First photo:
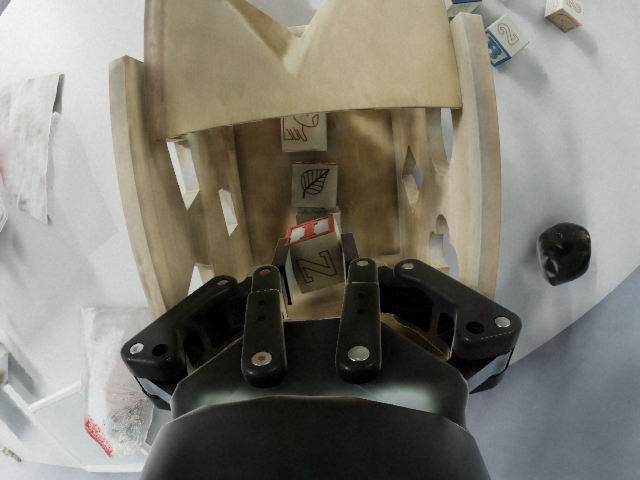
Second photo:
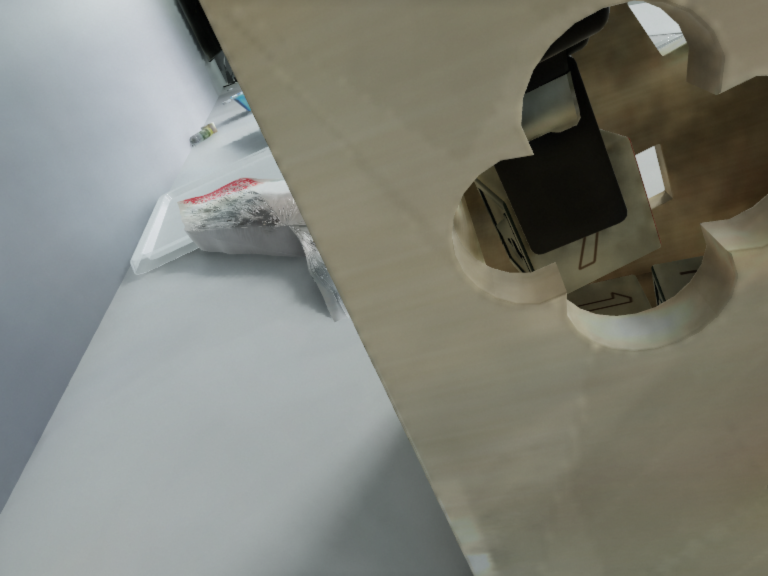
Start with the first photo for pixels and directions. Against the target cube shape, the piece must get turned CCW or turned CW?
CW
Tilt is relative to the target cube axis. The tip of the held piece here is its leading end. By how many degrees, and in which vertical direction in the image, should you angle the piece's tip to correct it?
7° down
